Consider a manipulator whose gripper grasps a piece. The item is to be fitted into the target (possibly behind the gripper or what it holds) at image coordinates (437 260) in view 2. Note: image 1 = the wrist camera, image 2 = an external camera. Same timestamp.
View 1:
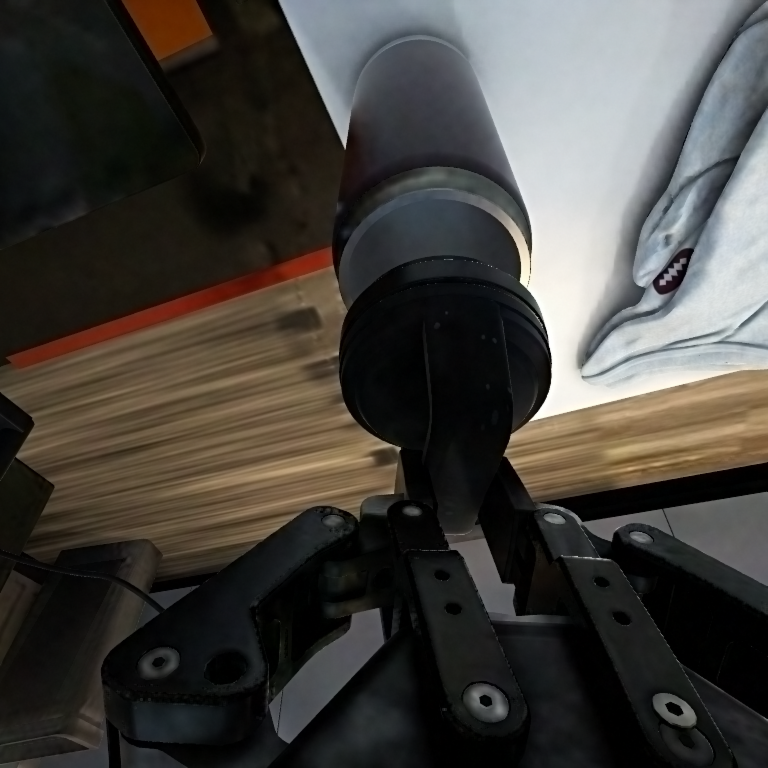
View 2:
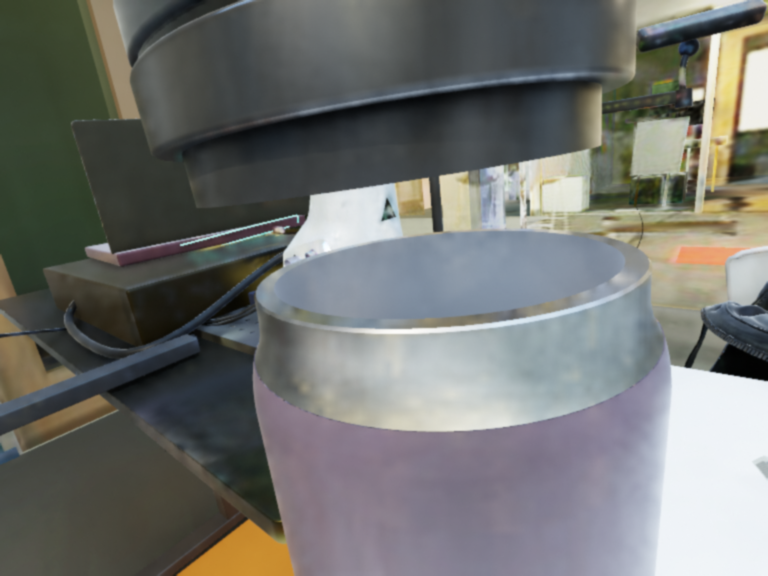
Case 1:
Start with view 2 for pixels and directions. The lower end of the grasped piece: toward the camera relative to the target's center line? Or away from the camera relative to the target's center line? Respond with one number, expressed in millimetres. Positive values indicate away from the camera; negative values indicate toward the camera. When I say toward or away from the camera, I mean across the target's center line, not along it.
-7.4
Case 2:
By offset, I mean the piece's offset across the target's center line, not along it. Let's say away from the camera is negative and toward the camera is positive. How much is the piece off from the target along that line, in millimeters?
+7.4 mm
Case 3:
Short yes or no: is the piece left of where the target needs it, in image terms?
Yes
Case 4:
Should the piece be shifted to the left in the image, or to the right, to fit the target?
It should be shifted to the right.
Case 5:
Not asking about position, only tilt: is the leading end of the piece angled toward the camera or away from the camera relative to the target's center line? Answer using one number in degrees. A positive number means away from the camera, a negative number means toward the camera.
+1
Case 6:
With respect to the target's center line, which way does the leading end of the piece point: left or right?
Right
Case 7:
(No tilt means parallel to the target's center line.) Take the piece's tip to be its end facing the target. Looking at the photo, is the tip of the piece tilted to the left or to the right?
To the right.
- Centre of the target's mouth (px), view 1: (433, 281)
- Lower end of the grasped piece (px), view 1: (439, 330)
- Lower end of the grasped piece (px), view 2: (392, 174)
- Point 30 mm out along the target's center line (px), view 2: (426, 111)
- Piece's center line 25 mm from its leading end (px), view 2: (371, 24)
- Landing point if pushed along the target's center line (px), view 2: (402, 271)
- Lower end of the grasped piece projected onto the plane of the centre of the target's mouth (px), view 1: (436, 301)
